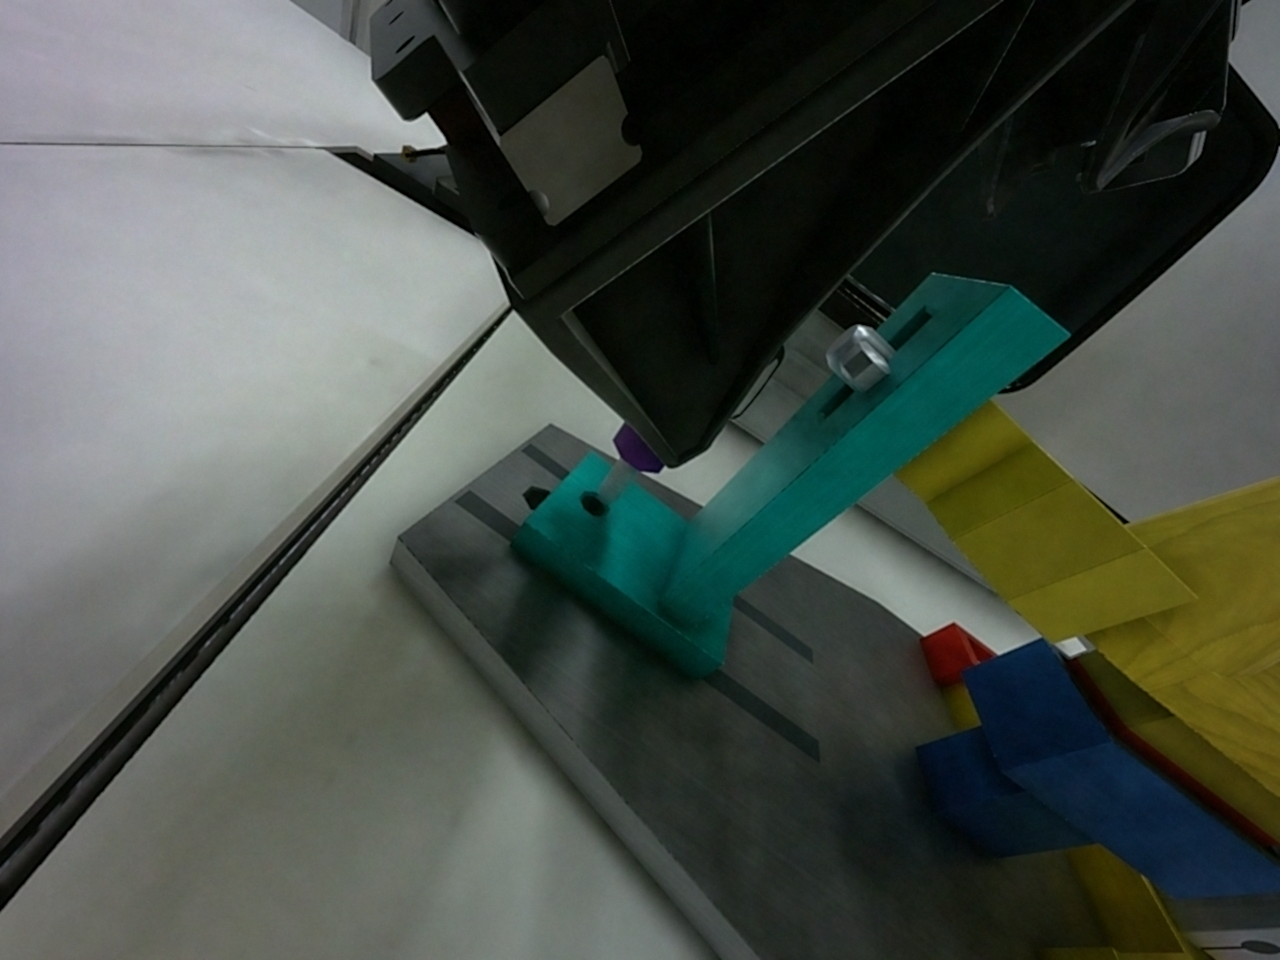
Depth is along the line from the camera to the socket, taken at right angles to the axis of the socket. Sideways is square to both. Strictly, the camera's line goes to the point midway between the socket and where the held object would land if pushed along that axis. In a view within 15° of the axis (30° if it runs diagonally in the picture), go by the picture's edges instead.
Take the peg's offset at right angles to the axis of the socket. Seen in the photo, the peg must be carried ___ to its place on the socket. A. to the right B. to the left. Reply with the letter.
B

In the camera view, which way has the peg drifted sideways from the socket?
To the right

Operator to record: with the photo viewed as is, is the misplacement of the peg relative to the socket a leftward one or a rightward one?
Rightward
